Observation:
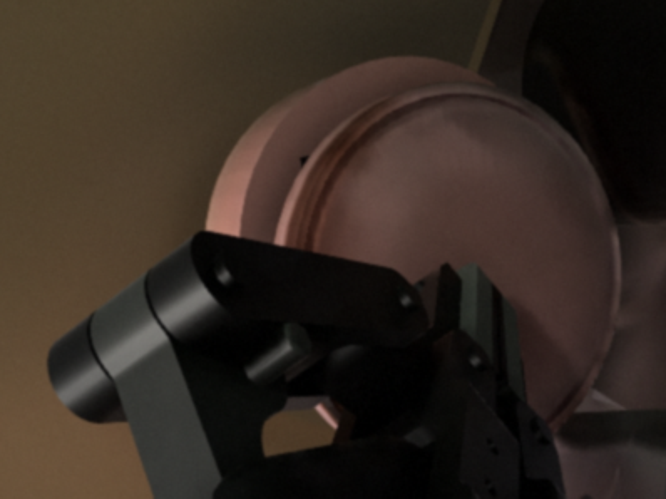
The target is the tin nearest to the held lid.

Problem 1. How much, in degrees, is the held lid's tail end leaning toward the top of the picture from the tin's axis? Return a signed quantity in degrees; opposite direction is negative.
+1

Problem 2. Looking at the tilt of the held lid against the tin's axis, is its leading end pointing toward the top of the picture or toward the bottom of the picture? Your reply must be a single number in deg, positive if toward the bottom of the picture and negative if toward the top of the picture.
+1

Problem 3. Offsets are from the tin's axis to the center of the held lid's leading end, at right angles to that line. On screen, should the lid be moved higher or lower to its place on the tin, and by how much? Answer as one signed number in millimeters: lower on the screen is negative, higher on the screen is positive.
+7.4 mm

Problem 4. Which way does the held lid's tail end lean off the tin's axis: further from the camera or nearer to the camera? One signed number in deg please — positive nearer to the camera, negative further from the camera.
-2

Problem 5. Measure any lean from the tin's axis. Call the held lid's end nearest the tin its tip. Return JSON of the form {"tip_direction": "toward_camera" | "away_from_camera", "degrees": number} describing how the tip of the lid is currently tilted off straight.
{"tip_direction": "toward_camera", "degrees": 2}

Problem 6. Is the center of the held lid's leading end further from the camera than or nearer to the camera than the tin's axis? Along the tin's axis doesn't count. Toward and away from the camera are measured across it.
further

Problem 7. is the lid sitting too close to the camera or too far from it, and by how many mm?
too far from the camera, 6.5 mm
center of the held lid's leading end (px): (446, 269)
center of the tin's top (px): (416, 237)
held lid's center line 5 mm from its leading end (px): (457, 269)
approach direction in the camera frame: [-0.38, 0.13, 0.91]
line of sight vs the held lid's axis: 29°
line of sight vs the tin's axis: 25°
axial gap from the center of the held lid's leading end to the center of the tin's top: 3.7 mm
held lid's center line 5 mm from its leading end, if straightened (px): (456, 270)
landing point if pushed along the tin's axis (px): (440, 269)
